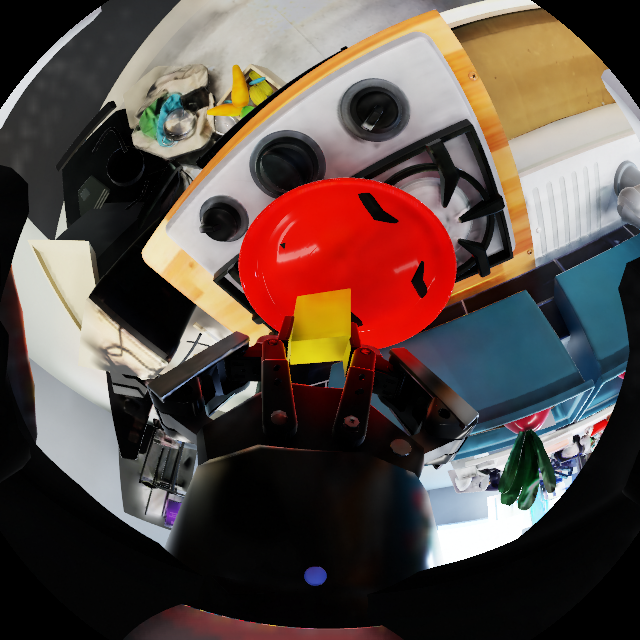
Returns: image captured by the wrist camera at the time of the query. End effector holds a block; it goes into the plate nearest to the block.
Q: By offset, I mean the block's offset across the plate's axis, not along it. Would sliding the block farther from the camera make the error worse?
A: No
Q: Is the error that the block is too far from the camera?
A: No
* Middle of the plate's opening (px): [347, 287]
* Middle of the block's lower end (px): [321, 305]
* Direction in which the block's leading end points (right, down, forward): [0.07, -0.76, 0.64]
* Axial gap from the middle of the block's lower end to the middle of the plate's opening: 27.9 mm
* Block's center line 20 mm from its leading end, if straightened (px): [319, 326]
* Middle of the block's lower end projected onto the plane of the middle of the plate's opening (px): [324, 281]
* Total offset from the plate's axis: 19.3 mm
